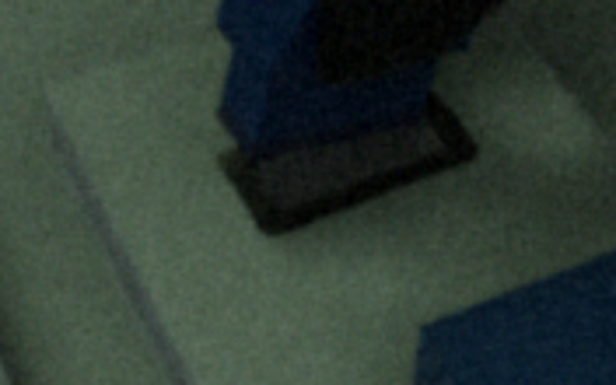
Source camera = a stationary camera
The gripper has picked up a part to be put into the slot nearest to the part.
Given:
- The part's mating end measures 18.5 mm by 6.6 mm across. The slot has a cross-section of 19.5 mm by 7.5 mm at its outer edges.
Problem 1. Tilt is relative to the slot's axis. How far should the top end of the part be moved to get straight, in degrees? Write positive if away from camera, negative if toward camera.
-9.2°
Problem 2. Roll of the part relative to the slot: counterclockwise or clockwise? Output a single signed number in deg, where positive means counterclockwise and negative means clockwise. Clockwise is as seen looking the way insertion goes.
3.8
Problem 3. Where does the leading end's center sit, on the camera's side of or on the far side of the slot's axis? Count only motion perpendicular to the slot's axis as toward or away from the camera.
camera's side
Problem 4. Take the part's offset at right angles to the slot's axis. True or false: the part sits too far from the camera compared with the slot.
False
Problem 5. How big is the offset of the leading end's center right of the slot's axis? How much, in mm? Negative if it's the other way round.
-2.9
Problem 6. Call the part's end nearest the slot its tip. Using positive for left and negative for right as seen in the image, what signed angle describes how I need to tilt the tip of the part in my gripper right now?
-12.9°
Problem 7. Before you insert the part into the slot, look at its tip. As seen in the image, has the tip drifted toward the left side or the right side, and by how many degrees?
The left side, 12.9 degrees
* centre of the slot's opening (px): [348, 155]
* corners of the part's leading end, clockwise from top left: [215, 115], [382, 83], [419, 125], [250, 161]
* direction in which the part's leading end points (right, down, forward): [-0.16, 0.75, 0.65]
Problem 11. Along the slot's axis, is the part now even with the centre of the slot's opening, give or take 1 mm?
no
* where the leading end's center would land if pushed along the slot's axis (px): [319, 211]
